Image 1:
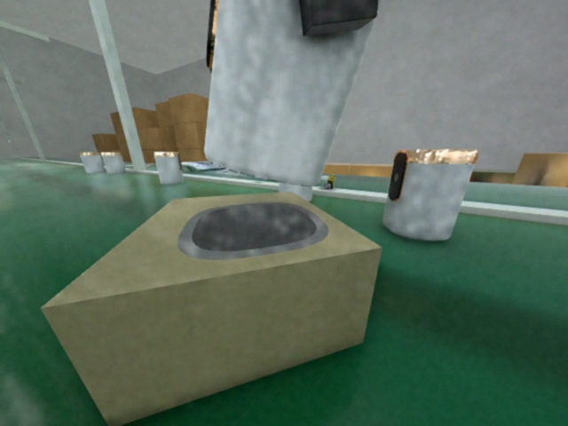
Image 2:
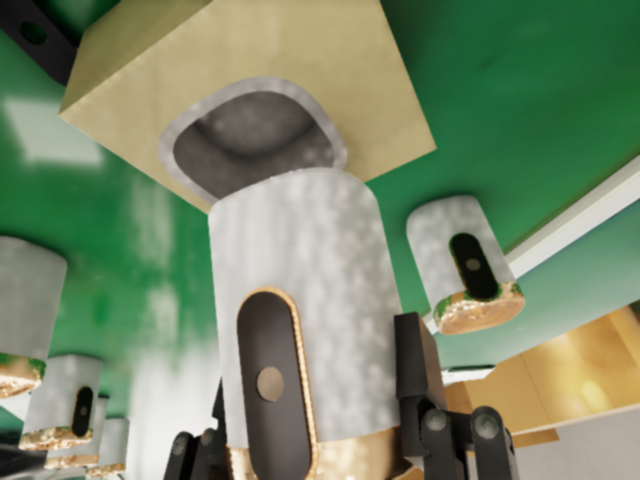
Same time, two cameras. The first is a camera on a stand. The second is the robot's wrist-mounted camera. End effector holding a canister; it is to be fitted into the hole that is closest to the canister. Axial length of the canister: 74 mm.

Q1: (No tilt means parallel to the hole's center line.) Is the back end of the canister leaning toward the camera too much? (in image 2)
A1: No
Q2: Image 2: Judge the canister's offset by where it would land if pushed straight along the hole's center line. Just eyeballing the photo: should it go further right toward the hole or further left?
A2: It should go further left.
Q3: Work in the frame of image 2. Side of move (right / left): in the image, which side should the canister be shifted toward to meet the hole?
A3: Left
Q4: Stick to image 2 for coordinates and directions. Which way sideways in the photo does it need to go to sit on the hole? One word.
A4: left
